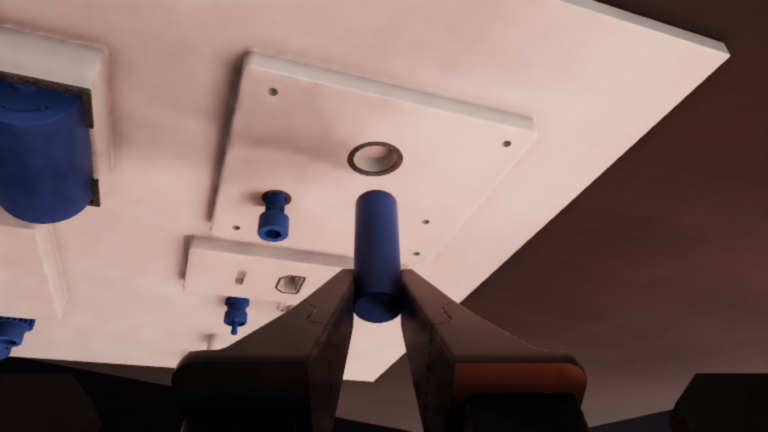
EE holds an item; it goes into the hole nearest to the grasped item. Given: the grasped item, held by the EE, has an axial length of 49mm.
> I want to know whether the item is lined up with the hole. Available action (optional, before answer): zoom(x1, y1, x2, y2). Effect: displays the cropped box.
zoom(180, 80, 490, 390)
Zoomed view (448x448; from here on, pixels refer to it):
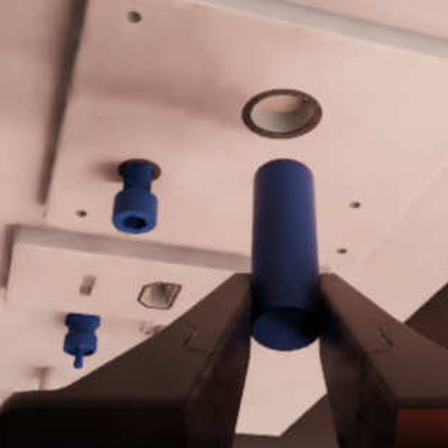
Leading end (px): (283, 180)
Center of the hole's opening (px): (282, 115)
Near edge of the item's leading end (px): (283, 157)
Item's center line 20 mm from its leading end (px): (284, 235)
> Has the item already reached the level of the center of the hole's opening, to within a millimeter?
No
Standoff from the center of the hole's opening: 19.9 mm
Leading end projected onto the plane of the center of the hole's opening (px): (281, 120)
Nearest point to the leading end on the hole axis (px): (284, 175)
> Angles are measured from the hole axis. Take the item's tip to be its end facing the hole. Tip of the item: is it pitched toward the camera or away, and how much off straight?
Away, 13°
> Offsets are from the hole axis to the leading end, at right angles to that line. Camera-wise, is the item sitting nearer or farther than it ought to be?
farther
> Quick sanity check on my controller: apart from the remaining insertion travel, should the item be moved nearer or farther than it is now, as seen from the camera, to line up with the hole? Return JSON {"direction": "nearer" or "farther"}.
{"direction": "nearer"}
